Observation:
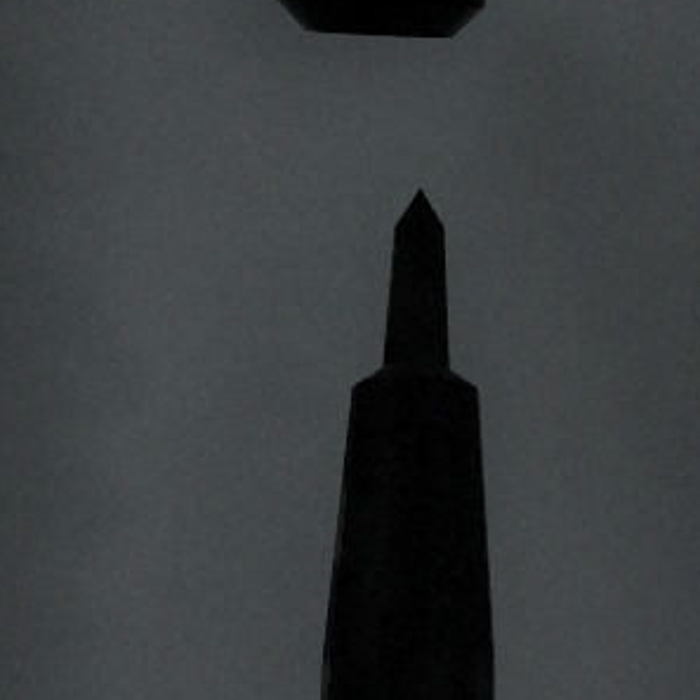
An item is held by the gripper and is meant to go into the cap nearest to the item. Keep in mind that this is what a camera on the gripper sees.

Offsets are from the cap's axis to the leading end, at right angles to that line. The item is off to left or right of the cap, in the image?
Right

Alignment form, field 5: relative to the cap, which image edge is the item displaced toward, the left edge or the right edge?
Right edge

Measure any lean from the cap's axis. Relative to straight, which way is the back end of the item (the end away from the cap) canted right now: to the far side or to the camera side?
Camera side

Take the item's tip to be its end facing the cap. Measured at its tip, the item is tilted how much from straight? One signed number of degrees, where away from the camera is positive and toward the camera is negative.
+24°

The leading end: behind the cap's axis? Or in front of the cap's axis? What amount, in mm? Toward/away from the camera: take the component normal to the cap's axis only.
Hard to tell from this view: somewhere between 19 mm in front and 3 mm behind. I'd look again from closer, or from another side.
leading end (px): (420, 188)
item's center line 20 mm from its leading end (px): (410, 601)
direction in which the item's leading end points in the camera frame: [0.02, -0.98, 0.21]
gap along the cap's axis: 7 mm
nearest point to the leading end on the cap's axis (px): (373, 182)
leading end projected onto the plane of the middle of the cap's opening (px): (426, 37)
